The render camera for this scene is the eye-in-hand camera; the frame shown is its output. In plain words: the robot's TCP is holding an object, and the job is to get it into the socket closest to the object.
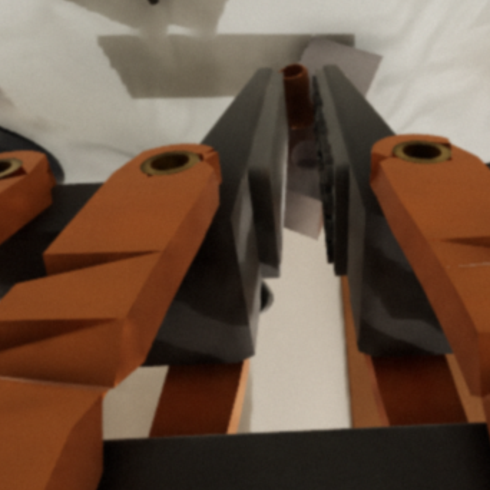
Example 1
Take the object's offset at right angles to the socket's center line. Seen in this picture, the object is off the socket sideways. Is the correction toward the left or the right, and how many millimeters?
Toward the right, 2.2 mm

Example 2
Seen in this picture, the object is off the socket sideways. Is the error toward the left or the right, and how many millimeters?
Toward the left, 2.2 mm

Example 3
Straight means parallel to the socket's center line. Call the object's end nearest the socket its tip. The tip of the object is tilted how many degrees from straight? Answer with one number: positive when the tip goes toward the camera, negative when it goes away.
+13°

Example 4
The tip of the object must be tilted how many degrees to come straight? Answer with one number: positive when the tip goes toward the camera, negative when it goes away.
-13°

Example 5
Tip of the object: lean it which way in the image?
Left

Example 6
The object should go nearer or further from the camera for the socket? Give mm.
Nearer, 9.1 mm.
